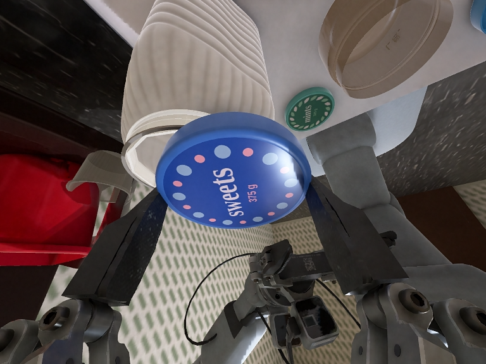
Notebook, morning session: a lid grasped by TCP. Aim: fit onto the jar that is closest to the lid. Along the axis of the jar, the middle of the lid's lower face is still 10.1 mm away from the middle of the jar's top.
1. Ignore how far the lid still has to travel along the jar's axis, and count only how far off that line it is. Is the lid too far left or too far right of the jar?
right

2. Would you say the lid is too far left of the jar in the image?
No

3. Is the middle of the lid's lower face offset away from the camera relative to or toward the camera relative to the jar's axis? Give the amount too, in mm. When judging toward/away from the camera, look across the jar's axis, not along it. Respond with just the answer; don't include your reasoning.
toward, 11.2 mm

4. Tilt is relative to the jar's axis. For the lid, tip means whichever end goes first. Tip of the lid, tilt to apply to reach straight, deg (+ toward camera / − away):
12.9°

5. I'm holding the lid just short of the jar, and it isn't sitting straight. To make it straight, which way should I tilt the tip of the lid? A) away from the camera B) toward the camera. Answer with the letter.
B
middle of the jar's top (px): (195, 174)
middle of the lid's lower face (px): (235, 179)
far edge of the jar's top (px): (199, 198)
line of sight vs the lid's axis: 47.1 degrees
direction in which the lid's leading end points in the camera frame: [-0.04, -0.74, 0.67]
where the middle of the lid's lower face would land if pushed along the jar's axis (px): (234, 166)
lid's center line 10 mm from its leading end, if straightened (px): (235, 194)
